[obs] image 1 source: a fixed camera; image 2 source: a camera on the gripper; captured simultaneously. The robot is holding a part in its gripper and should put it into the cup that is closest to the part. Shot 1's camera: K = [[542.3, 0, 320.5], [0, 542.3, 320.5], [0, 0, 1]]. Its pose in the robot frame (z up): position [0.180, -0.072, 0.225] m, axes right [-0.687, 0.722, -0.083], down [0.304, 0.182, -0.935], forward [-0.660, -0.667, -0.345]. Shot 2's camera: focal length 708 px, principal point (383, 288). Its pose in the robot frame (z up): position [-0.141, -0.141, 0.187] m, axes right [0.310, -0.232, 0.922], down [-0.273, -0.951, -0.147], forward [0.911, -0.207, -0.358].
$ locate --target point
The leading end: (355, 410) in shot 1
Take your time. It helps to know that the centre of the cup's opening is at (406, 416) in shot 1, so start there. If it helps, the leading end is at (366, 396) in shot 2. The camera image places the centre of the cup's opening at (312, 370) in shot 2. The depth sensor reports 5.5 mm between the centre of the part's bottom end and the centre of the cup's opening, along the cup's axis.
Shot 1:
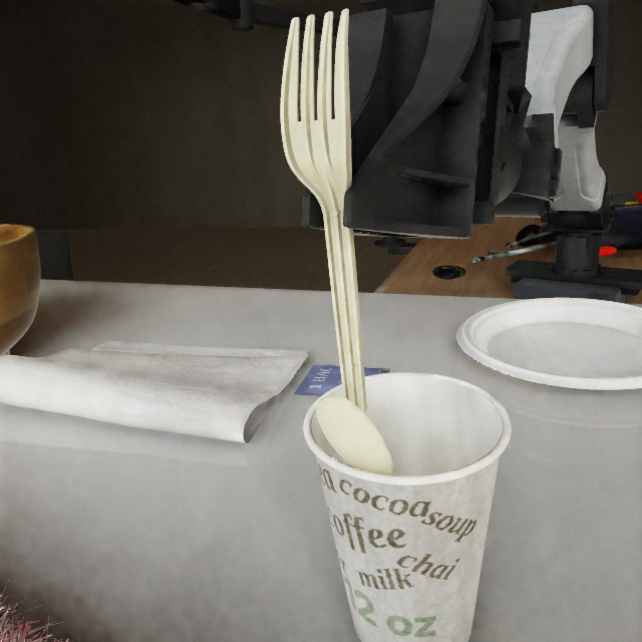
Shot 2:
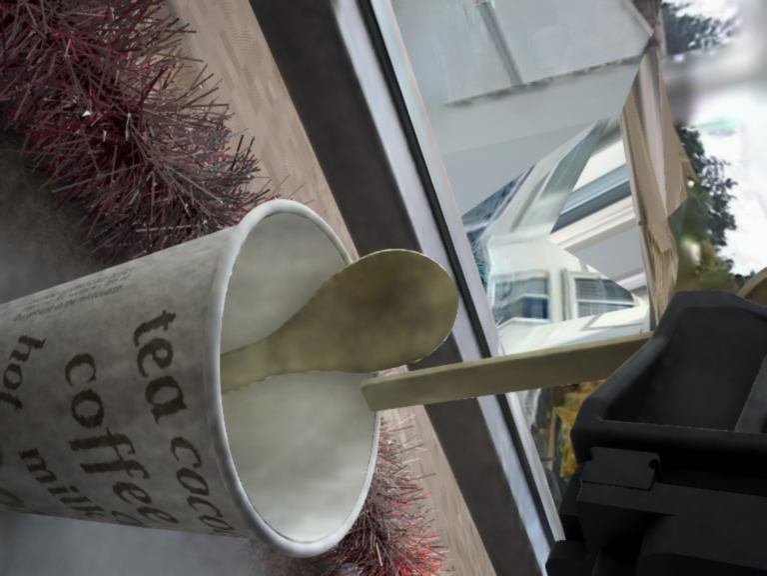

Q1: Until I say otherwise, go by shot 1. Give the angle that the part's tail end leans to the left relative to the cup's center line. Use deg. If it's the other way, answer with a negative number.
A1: 1
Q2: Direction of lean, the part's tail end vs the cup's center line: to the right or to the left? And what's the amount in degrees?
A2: left, 1°
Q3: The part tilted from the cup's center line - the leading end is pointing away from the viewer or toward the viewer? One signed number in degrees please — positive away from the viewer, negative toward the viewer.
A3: 4
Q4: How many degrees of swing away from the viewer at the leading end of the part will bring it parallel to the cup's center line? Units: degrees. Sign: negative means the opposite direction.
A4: -4
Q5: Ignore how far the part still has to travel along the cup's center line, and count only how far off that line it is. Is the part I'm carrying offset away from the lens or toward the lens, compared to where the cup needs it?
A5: It's offset toward the lens.
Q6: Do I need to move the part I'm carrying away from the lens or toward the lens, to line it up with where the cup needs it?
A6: I need to move it away from the lens.
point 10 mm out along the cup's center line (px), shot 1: (405, 396)
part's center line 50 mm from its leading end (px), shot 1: (345, 303)
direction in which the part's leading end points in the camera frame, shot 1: [0.11, 0.90, 0.41]
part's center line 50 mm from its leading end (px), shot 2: (547, 366)
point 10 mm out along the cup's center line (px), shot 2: (348, 365)
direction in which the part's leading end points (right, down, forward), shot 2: [-0.93, 0.20, 0.30]
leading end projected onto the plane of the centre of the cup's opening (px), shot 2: (348, 397)
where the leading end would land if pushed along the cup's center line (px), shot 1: (356, 421)
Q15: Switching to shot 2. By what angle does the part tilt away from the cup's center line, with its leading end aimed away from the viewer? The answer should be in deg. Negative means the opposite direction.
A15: -3
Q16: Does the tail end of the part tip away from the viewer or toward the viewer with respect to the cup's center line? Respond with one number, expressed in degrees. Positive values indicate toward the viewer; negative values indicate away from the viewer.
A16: -3
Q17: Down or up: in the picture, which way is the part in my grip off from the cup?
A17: down
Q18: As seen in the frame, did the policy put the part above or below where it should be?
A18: Below
